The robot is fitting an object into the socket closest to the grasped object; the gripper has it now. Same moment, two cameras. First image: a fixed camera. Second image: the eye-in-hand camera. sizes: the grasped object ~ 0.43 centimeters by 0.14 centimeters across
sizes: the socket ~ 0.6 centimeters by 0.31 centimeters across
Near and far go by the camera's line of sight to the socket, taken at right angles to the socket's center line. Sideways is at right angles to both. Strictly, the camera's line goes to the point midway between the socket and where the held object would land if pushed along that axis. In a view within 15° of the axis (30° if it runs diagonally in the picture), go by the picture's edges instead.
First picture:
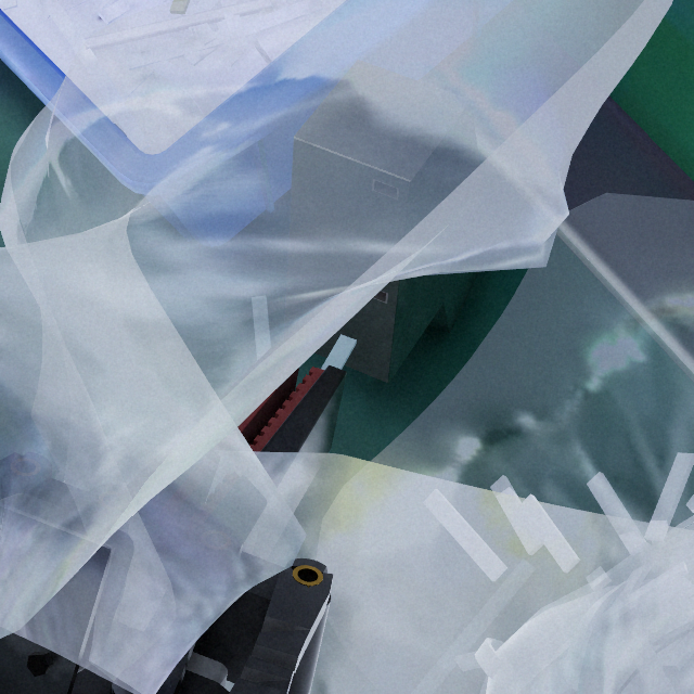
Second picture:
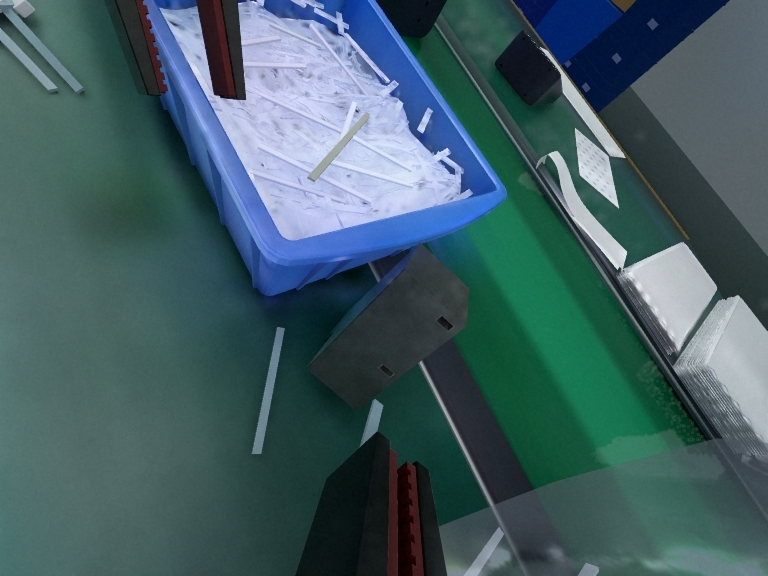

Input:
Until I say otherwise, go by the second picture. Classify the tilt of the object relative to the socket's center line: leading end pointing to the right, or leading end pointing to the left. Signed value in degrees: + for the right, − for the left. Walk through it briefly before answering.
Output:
Leading end at (378, 402)
10 mm back along its center line: (372, 424)
If it were straight, that would be at (370, 423)
The difference has a component of 2.5 px to the right
At about 2.84 px/mm, that's 2.5 / 2.84 = 0.9 mm
Its rear end leans asin(0.9 / 10) = 5° that way, so its leading end points to the left
Final answer: -5
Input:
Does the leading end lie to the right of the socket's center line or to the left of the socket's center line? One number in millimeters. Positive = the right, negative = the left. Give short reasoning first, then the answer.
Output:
Leading end at (378, 402), socket at (386, 370)
Gap along the axis ≈ 18.4 mm
Pushed straight in, it lands at (389, 372)
Its miss has a component of 3.8 px to the right
Scale that way ≈ 2.31 px/mm
Offset = 3.8 / 2.31 = 1.6 mm
Final answer: 1.6
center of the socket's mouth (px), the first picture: (375, 293)
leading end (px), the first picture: (348, 339)
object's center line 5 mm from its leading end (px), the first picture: (341, 351)
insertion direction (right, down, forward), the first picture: [0.45, -0.63, 0.63]
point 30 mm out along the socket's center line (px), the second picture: (364, 424)
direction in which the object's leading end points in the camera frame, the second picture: [0.18, -0.44, 0.88]
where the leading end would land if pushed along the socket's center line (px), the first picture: (380, 294)
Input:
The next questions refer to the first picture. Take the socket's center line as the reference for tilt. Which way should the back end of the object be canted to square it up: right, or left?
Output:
It should be canted left.
